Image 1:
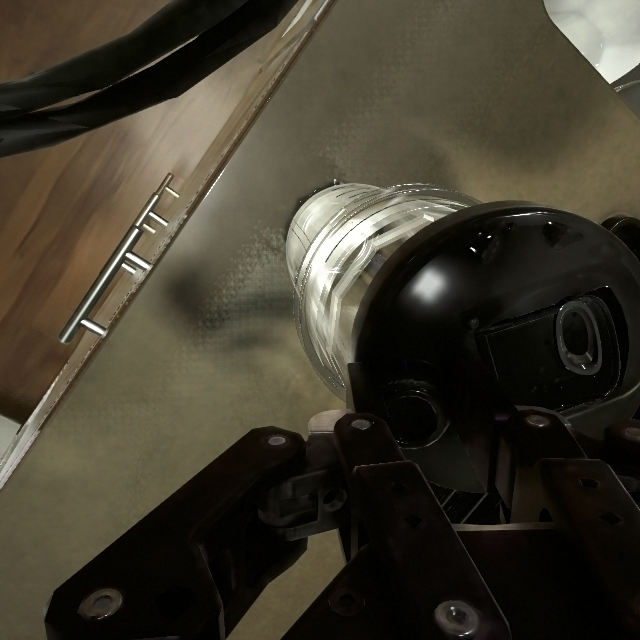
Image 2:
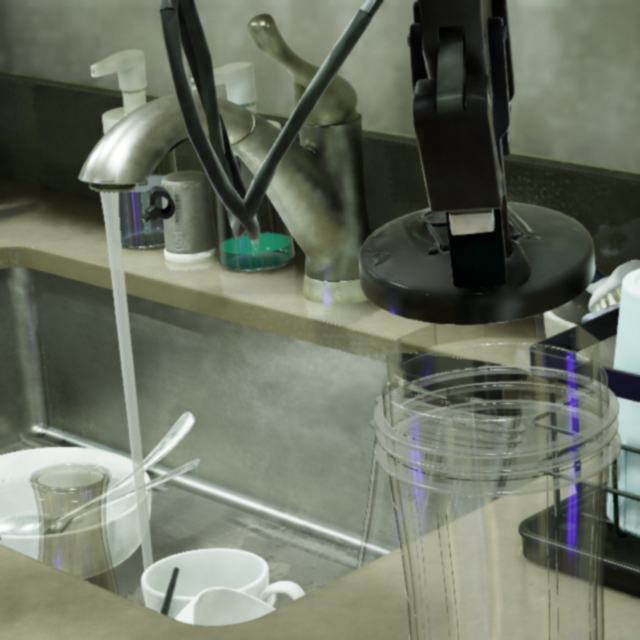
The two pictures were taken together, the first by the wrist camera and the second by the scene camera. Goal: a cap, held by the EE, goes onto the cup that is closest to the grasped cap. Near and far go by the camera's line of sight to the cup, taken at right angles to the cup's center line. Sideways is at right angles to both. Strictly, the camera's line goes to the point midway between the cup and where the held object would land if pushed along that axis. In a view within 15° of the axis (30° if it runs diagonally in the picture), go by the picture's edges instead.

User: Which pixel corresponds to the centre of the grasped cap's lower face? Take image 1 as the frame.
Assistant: (495, 348)

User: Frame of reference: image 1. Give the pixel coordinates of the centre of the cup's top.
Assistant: (443, 332)

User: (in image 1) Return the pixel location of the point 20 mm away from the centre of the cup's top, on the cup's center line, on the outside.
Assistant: (465, 352)

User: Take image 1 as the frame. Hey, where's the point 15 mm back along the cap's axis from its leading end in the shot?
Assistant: (512, 367)

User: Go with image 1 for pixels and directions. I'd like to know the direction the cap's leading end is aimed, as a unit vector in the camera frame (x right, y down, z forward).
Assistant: [-0.07, -0.33, 0.94]

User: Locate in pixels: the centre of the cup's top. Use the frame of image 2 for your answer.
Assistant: (492, 348)

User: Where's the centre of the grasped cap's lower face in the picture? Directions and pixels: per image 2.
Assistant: (476, 274)

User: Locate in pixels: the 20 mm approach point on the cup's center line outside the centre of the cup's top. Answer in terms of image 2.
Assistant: (490, 303)

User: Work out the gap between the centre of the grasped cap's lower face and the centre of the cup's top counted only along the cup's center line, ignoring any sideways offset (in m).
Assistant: 0.0313

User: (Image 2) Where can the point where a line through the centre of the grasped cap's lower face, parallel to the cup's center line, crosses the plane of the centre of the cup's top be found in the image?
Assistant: (480, 345)

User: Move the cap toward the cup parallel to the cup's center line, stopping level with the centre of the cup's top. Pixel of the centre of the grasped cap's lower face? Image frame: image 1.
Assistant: (456, 318)

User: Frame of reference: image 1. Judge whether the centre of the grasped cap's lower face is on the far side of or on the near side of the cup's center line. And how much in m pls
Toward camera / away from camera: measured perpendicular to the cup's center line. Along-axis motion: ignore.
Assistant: 0.0002 m to the far side

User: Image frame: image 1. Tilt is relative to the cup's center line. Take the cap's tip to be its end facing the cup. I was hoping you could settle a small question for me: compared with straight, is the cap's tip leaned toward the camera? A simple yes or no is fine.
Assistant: No

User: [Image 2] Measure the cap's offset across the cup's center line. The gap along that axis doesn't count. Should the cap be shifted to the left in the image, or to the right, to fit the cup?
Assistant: It should be shifted to the right.

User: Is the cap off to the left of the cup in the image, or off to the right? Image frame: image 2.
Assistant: It's off to the left.

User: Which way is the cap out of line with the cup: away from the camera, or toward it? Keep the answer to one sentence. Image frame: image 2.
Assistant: It is out of line away from the camera.
